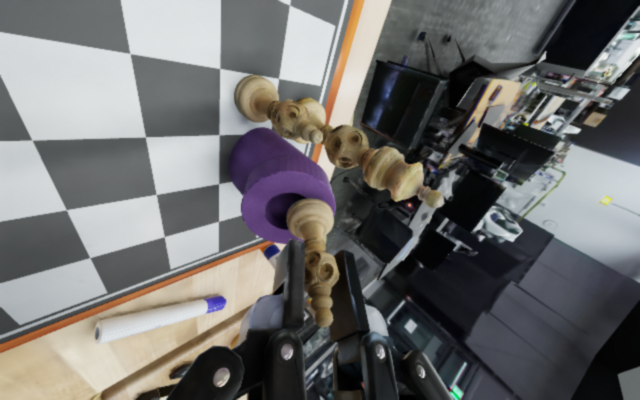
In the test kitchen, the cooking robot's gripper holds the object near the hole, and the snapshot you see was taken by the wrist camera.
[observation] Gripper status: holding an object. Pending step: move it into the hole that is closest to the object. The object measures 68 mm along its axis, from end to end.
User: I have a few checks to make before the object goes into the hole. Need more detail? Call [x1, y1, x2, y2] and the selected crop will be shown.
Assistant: [200, 150, 390, 340]
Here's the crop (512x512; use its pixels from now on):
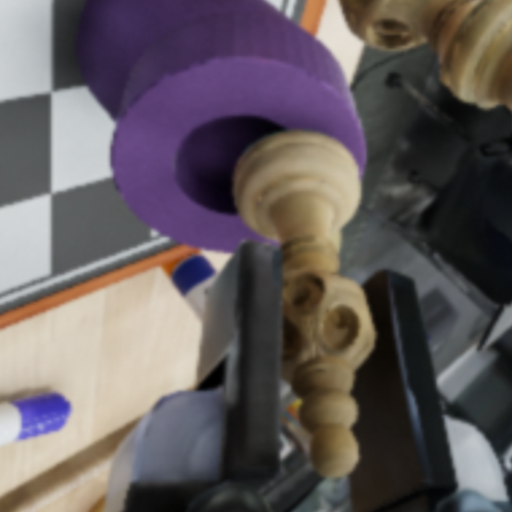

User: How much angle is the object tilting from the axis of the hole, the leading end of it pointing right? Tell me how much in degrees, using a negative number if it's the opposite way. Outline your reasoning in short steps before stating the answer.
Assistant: Leading end at (295, 174)
50 mm back along its center line: (318, 361)
If it were straight, that would be at (320, 365)
The difference has a component of 2.5 px left
At about 5.86 px/mm, that's 2.5 / 5.86 = 0.4 mm
Its back end leans asin(0.4 / 50) = 0° that way
So: 0

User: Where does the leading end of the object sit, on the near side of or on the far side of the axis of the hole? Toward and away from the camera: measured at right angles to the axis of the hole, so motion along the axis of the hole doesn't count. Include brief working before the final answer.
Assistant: Leading end at (295, 174), hole at (241, 168)
Gap along the axis ≈ 1.6 mm
Pushed straight in, it lands at (295, 170)
Its miss has a component of 6.0 px to the far side
Scale that way ≈ 3.2 px/mm
Offset = 6.0 / 3.2 = 1.9 mm
So: far side

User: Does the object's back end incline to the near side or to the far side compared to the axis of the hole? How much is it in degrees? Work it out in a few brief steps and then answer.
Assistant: If it were straight, the object would be seen about 41° from end-on
It's seen about 40° from end-on
Its back end leans 41 - 40 = 1° to the near side, so its leading end points to the far side
So: 1 degree to the near side

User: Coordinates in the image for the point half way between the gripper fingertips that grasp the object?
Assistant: (312, 277)

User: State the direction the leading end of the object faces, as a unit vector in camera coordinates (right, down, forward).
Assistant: [-0.11, -0.58, 0.81]

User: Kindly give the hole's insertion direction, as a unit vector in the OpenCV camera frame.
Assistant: [-0.12, -0.60, 0.79]

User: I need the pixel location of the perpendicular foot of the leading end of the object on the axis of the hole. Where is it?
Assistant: (242, 173)
